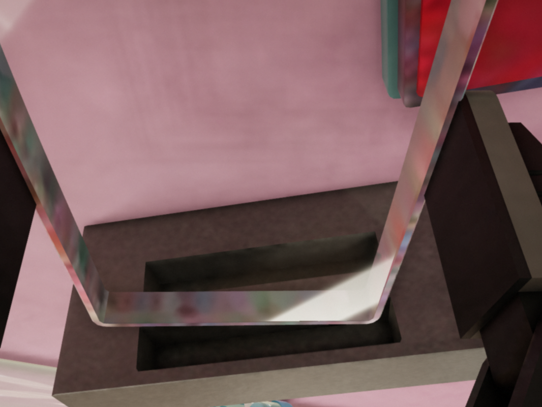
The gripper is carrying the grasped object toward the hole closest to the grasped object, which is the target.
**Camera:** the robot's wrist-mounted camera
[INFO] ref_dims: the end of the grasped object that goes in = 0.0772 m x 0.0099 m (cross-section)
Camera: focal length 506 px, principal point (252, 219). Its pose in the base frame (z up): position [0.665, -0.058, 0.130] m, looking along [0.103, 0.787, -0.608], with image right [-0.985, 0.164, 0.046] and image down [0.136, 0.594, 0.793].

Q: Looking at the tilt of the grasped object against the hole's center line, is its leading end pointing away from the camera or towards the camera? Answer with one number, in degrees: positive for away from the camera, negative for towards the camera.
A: 0
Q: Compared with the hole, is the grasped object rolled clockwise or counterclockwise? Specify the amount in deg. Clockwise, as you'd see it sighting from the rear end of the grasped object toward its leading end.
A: clockwise, 1°
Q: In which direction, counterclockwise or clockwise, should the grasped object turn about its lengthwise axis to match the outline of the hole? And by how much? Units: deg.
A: counterclockwise, 1°
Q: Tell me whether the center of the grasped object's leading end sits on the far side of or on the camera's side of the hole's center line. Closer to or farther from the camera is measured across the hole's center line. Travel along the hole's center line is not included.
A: camera's side
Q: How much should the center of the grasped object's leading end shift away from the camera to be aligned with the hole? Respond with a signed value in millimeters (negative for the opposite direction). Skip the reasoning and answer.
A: 1.8
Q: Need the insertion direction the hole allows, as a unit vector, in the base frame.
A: [0.00, 1.00, 0.00]
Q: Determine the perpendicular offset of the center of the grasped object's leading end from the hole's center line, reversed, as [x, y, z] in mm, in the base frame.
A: [-4.1, 0.0, -3.1]
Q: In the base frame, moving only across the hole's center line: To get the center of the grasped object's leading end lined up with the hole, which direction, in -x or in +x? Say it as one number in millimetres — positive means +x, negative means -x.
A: -4.1
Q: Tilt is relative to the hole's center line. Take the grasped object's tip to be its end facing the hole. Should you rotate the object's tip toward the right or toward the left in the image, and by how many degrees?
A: Toward the right, 12°
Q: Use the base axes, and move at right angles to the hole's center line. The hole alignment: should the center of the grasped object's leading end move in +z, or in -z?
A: -z
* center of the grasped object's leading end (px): (237, 310)
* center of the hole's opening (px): (263, 334)
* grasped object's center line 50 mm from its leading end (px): (239, 181)
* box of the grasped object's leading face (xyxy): [95, 294, 375, 328]
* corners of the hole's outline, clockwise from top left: (139, 327), (391, 296), (402, 342), (135, 371)
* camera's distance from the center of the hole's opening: 16.3 cm
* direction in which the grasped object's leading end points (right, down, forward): [-0.03, 0.66, 0.75]
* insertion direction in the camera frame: [0.16, 0.59, 0.79]
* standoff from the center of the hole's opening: 23.4 mm
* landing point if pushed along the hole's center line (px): (251, 344)
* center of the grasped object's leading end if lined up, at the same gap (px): (251, 299)
